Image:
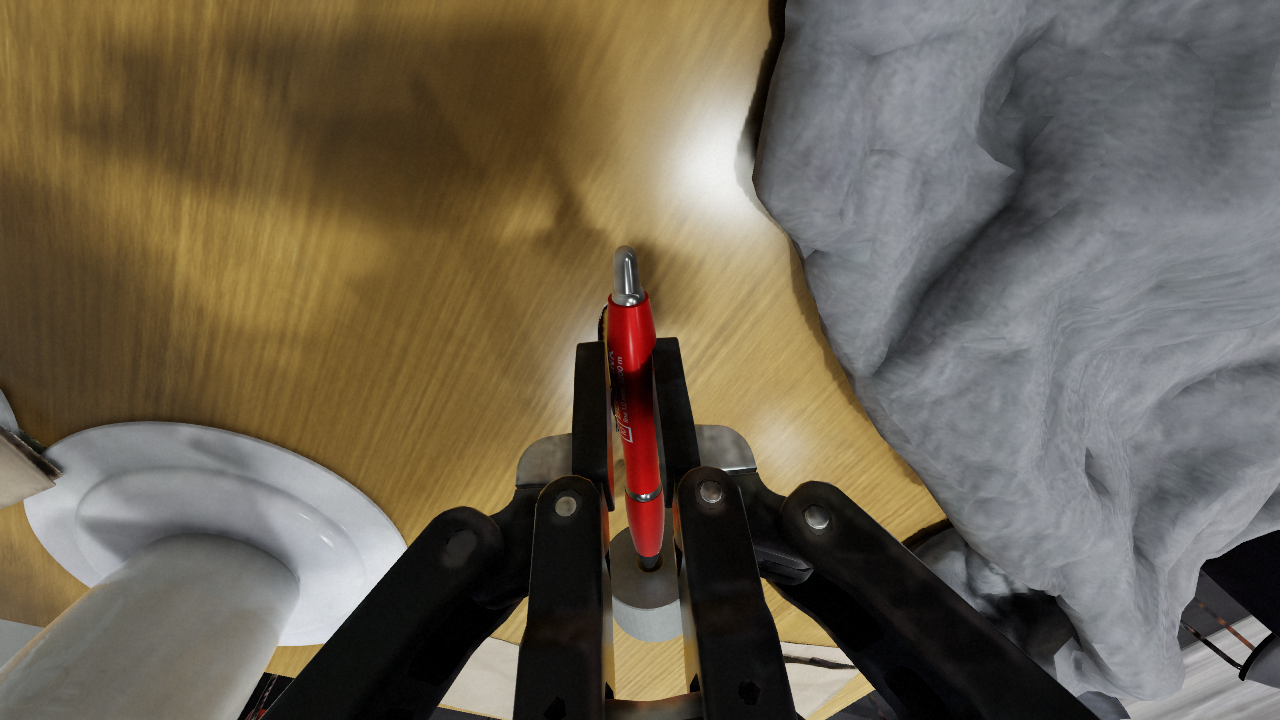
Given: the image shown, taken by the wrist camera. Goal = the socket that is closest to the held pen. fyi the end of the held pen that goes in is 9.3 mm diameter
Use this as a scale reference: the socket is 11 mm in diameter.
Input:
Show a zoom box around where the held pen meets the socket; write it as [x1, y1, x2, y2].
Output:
[590, 480, 730, 620]
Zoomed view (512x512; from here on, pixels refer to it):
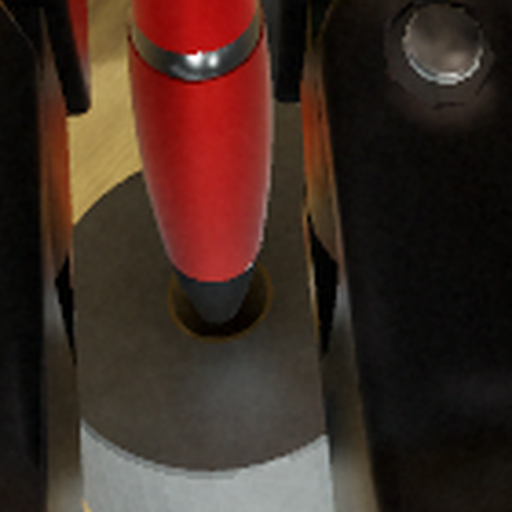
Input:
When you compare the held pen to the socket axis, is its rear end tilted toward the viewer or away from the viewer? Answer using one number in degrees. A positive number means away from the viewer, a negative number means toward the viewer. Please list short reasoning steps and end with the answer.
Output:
If it were straight, the held pen would be seen about 35° from end-on
It's seen about 28° from end-on
Its rear end leans 35 - 28 = 7° toward the viewer, so its leading end points away from the viewer
Answer: -7
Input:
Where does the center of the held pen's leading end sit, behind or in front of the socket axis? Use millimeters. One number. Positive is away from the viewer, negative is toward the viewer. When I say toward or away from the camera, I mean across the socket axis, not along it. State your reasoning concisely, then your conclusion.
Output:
Leading end at [218, 306], socket at [219, 294]
Gap along the axis ≈ 4.6 mm
Pushed straight in, it lands at [223, 331]
Its miss has a component of 37.4 px toward the viewer
Scale that way ≈ 7.92 px/mm
Offset = 37.4 / 7.92 = 4.7 mm
Answer: -4.7
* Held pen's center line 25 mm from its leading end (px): [208, 181]
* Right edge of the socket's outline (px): [266, 284]
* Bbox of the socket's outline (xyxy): [172, 252, 267, 338]
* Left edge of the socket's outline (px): [172, 303]
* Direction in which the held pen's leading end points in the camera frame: [0.05, 0.78, 0.62]
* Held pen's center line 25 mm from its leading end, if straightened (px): [191, 155]
